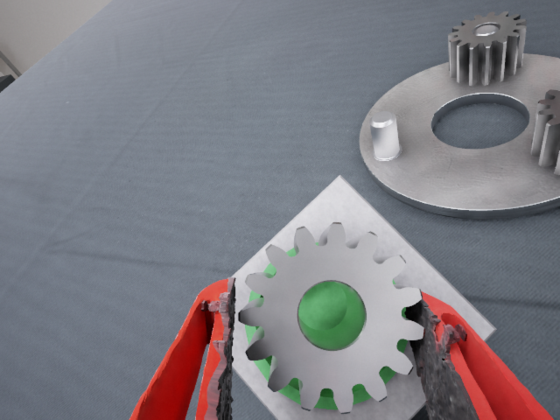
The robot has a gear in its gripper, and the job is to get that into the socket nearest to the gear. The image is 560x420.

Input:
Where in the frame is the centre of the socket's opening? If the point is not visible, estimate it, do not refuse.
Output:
(325, 322)

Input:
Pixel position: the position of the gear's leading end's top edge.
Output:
(320, 231)

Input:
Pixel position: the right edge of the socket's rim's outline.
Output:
(397, 322)

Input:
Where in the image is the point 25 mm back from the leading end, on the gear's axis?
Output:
(331, 314)

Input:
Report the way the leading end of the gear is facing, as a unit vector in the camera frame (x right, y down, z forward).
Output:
[0.02, 0.15, 0.99]

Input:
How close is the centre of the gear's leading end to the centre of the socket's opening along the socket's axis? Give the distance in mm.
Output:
Hard to tell from nearly end-on: roughly 0 to 13 mm. A look from the side would settle it.

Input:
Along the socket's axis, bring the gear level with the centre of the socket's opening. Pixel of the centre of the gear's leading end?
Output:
(319, 301)

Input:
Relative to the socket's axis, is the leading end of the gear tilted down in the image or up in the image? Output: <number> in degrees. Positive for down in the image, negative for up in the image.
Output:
-2

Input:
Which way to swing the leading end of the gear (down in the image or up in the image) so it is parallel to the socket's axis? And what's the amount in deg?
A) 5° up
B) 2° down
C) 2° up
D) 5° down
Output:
B

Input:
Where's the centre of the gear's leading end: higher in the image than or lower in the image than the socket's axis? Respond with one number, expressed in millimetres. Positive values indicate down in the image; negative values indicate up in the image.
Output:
-6.2

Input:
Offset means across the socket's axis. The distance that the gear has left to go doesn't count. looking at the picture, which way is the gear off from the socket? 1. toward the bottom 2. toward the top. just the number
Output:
2

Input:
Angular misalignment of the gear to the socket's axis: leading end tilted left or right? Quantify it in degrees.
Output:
Left, 1°

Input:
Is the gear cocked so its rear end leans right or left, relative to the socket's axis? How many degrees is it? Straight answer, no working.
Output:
Right, 1°
